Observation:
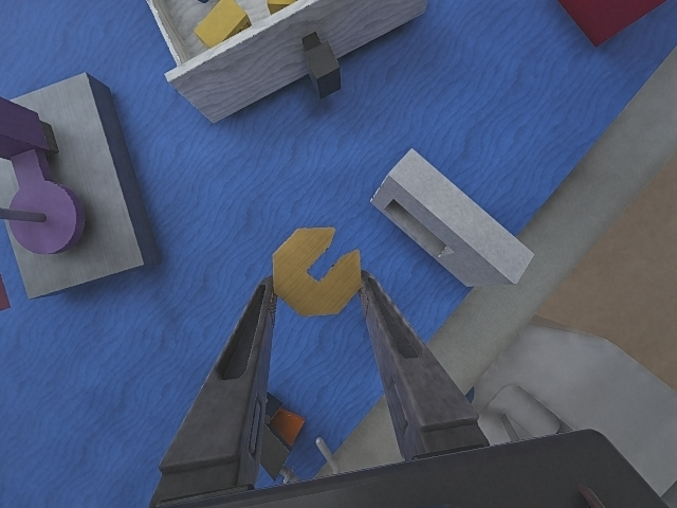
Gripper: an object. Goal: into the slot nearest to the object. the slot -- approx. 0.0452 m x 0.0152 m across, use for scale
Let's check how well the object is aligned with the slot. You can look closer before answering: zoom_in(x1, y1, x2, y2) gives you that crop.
zoom_in(230, 80, 490, 340)
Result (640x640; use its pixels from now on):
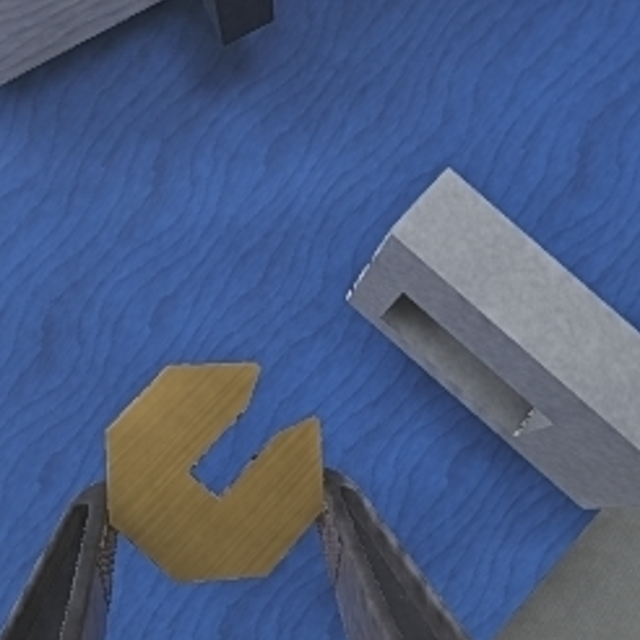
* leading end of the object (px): [283, 396]
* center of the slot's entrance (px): [461, 367]
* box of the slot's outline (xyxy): [379, 291, 554, 436]
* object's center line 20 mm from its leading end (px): [223, 463]
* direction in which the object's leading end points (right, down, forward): [0.66, -0.74, 0.14]
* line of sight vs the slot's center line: 59°
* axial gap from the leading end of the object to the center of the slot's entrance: 35.2 mm
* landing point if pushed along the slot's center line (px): [378, 290]
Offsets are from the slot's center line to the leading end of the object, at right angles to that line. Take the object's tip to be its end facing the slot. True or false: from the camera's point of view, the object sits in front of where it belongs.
True
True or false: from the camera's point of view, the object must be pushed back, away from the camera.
True
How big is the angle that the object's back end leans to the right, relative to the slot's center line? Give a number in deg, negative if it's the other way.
-1
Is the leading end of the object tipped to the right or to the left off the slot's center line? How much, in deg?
1° right
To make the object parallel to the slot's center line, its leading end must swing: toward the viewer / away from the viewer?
away
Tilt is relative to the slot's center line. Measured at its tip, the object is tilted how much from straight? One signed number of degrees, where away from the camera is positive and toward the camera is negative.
-5°
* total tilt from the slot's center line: 5°
